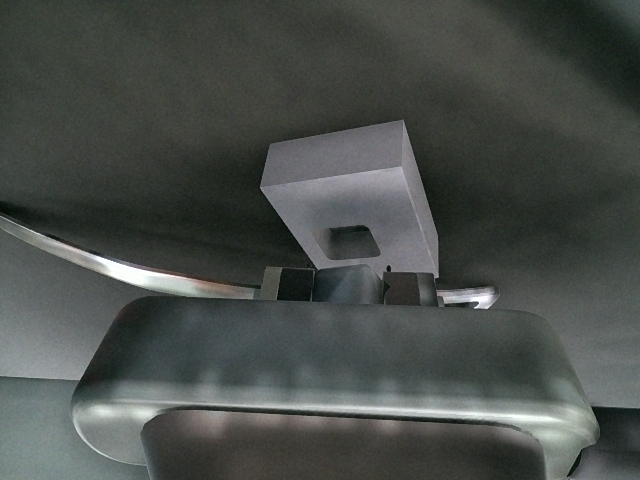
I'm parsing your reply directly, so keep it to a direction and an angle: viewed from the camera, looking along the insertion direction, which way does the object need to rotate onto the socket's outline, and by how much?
clockwise 4°
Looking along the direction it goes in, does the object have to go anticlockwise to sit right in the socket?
No
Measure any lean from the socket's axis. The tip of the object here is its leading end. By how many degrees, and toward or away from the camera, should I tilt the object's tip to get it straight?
4 degrees, away from the camera.
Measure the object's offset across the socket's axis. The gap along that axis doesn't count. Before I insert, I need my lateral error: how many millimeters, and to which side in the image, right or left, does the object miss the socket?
2 mm, right
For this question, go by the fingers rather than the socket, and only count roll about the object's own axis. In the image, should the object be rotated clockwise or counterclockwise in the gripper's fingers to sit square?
clockwise
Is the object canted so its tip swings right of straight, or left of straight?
Left
